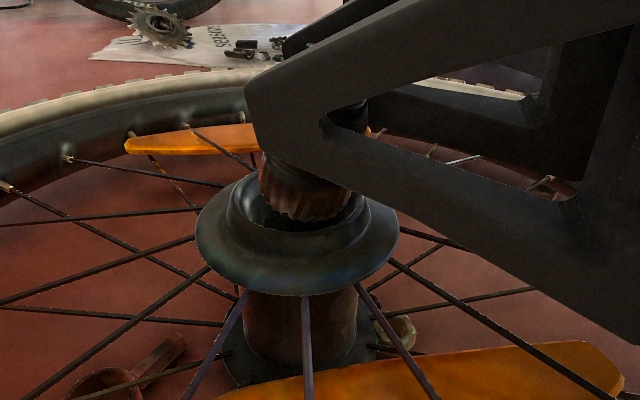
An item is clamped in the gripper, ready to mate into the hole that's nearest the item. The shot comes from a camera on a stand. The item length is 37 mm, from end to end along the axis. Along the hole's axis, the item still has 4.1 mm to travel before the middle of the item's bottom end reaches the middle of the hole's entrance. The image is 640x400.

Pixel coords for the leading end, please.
(303, 193)
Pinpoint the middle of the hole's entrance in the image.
(298, 192)
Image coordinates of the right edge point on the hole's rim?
(358, 191)
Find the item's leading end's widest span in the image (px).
87 px
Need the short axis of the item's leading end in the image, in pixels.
58 px
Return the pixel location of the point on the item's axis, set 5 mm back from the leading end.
(306, 179)
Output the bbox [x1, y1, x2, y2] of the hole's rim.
[237, 163, 358, 230]
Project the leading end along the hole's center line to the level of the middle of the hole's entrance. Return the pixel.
(303, 205)
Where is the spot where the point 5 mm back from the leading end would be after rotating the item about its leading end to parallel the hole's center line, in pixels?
(303, 177)
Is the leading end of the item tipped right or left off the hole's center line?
left
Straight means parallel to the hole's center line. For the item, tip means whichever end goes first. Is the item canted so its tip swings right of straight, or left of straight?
Left
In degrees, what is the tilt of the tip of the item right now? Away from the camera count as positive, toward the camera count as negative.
+10°
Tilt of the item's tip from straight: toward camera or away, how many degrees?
Away, 10°
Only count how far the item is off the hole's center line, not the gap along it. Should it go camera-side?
No.
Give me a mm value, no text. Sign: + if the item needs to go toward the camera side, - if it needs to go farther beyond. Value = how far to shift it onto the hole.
-6.6
